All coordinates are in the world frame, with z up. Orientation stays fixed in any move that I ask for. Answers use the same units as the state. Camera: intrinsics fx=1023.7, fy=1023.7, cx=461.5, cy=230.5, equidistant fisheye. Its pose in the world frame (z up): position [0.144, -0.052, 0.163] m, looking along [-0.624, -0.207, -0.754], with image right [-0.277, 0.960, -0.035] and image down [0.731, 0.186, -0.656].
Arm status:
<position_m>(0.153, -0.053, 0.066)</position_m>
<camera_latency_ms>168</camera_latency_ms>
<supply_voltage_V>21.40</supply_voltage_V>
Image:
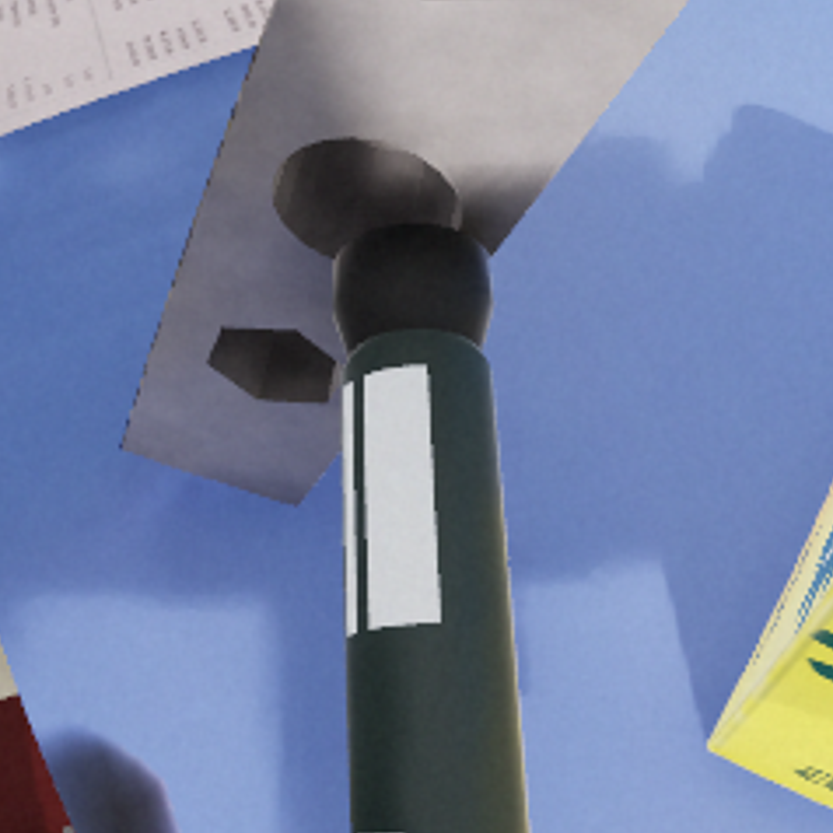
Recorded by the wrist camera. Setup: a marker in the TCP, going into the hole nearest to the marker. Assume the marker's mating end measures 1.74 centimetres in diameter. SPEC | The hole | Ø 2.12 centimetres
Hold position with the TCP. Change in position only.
(0.000, 0.000, 0.000)
